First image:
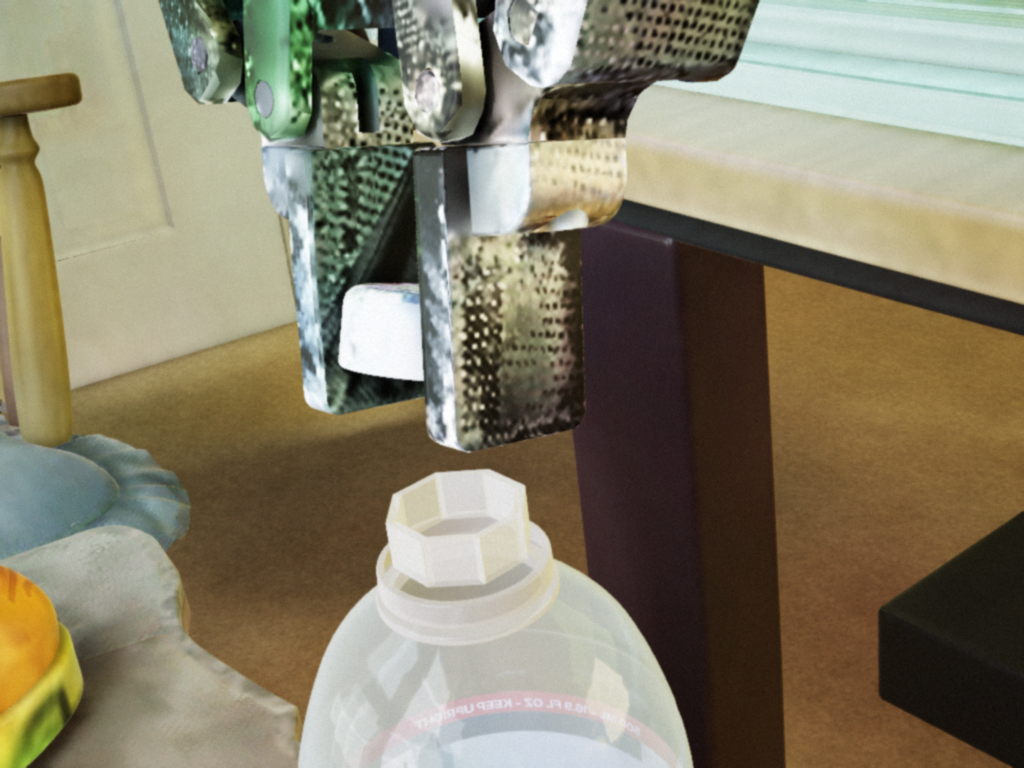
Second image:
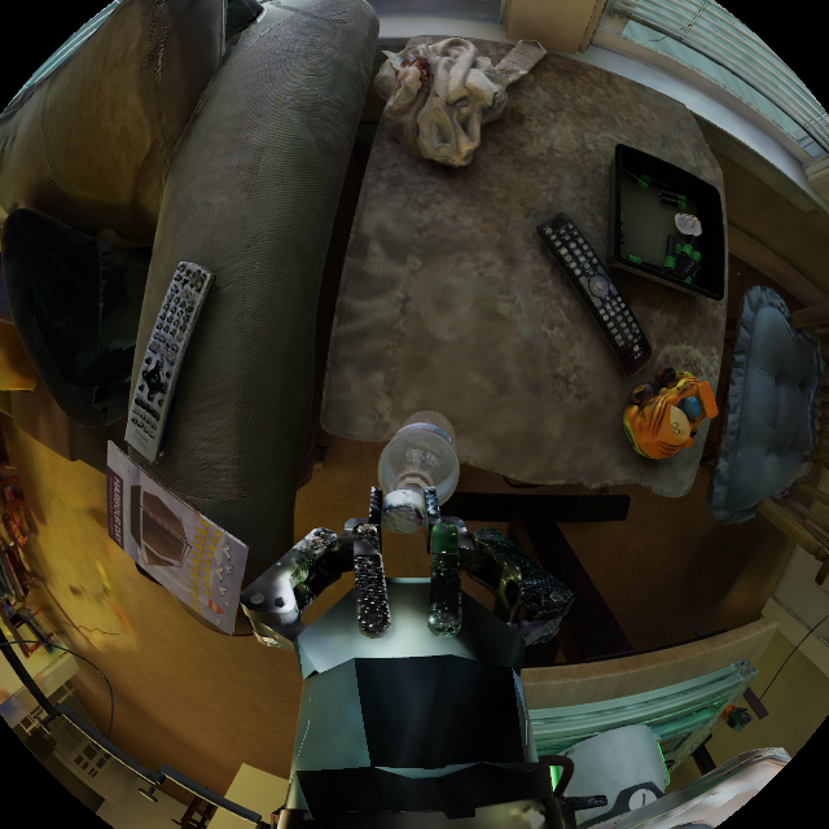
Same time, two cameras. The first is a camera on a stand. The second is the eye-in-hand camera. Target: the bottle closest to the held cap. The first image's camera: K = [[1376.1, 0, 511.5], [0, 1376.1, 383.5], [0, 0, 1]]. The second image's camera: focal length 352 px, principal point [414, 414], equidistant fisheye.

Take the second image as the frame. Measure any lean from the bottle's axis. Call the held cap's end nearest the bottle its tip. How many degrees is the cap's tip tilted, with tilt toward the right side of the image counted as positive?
-12°
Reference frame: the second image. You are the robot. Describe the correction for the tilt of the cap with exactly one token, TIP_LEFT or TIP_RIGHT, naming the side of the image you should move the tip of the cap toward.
TIP_RIGHT
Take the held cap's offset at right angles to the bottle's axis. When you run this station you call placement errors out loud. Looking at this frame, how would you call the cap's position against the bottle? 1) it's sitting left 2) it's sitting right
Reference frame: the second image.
1
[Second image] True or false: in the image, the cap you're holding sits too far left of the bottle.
True
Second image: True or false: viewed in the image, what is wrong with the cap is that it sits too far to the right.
False
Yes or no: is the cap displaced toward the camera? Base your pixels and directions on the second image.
Yes
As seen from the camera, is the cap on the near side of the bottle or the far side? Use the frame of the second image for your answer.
near
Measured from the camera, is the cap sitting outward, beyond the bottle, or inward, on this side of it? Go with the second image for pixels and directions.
Inward
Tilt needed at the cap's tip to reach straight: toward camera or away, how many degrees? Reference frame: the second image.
Away, 17°
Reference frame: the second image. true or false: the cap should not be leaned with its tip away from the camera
false
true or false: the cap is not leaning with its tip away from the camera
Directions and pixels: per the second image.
true
